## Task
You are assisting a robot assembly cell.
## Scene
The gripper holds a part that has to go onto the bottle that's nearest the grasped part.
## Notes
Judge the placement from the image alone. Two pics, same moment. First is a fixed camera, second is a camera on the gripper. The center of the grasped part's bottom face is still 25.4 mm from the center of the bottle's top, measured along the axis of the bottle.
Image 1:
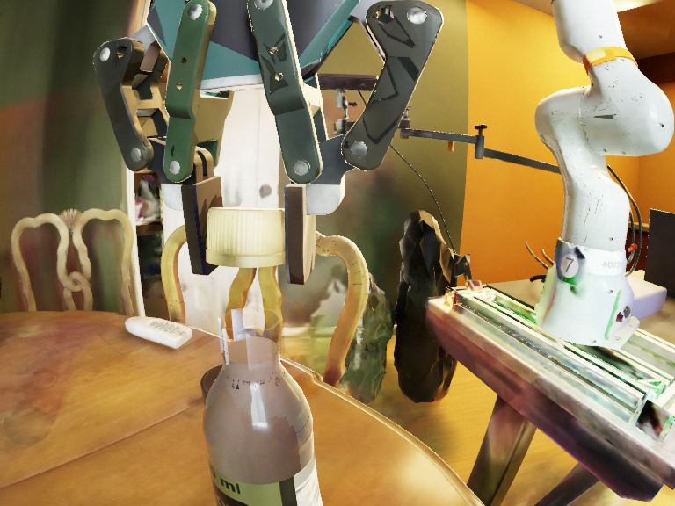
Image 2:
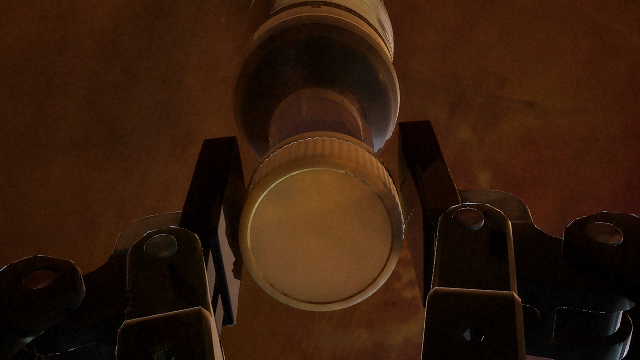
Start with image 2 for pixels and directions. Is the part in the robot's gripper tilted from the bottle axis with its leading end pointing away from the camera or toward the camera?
away
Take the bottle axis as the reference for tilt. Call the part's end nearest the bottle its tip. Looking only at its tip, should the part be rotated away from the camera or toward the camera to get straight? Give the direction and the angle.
Toward the camera, 4°
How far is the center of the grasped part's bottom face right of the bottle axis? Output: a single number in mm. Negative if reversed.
-0.1
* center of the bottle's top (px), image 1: x=250, y=318
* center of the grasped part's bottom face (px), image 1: x=247, y=259
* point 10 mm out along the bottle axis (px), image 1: x=249, y=296
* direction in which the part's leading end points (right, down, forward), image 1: [-0.04, 0.99, 0.15]
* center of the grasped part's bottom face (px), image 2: x=321, y=205
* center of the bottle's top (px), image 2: x=320, y=164
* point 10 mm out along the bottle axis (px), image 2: x=321, y=179
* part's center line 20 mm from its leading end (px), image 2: x=321, y=241
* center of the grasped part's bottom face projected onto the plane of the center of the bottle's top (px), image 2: x=320, y=164
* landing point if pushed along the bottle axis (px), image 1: x=249, y=318
